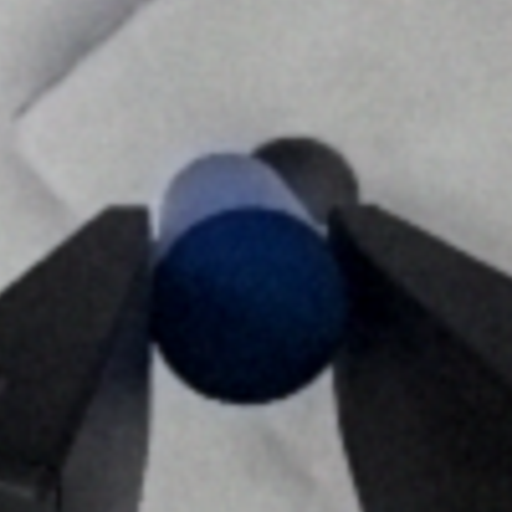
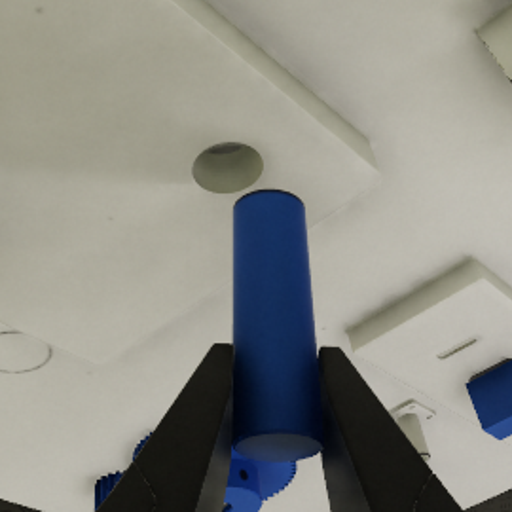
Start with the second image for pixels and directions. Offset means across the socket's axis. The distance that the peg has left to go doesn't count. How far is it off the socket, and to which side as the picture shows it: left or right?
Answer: 7.8 mm to the right
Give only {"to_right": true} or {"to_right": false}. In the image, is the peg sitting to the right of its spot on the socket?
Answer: {"to_right": true}
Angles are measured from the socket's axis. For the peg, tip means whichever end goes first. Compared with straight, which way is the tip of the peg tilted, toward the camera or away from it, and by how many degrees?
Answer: Toward the camera, 7°
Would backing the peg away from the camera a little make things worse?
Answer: Yes
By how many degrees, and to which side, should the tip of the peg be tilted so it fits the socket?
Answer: 7° to the left
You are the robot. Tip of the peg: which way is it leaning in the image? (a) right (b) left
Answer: a
